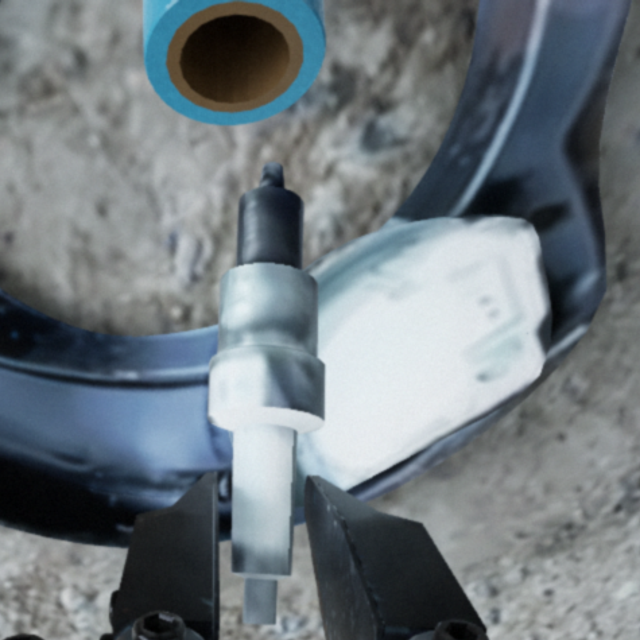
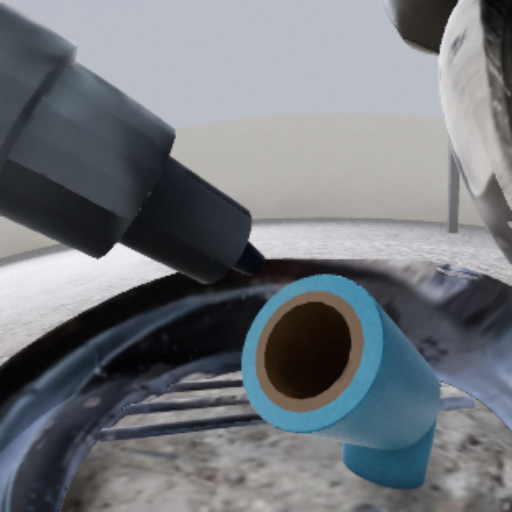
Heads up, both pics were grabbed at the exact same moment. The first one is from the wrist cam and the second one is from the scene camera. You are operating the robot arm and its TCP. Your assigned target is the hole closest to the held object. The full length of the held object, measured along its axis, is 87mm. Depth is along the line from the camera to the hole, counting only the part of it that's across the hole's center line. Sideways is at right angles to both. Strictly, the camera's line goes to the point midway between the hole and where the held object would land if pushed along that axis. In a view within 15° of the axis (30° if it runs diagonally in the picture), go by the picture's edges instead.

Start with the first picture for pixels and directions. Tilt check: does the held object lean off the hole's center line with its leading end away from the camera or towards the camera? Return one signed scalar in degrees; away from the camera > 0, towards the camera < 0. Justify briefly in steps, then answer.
Leading end at [272, 168]
50 mm back along its center line: [266, 423]
If it were straight, that would be at [284, 421]
The difference has a component of 1.7 px away from the camera
At about 1.45 px/mm, that's 1.7 / 1.45 = 1.2 mm
Its back end leans asin(1.2 / 50) = 1° that way, so its leading end points towards the camera
Answer: -1
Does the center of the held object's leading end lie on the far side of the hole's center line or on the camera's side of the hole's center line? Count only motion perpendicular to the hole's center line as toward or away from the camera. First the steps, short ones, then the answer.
The first picture: leading end at [272, 168], hole at [234, 62]
The second picture: leading end at [256, 265], hole at [304, 348]
Let g be the gap along the axis, d the offset away from the first picture's camera, and s the offset to the right in the first picture
s ≈ 6.7 mm
In the first picture it looks 17.3 mm out along the axis: 0.75 g + 0.66 d - 0.02 s = 17.3
In the second picture it looks -7.6 mm across the axis (down is positive): 0.95 d - 0.31 s = -7.6
Solving: g = 28.4 mm, d = -5.8 mm
Answer: Camera's side
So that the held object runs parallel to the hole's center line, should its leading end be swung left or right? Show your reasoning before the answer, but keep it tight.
Leading end at [272, 168]
50 mm back along its center line: [266, 423]
If it were straight, that would be at [284, 421]
The difference has a component of 18.1 px left
At about 5.5 px/mm, that's 18.1 / 5.5 = 3.3 mm
Its back end leans asin(3.3 / 50) = 4° that way, so its leading end points right
Answer: Left
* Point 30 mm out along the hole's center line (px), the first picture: [239, 197]
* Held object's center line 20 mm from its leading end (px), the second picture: [152, 200]
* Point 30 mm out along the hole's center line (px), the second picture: [209, 294]
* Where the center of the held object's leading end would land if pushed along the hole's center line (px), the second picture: [337, 326]
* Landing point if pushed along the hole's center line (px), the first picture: [266, 34]
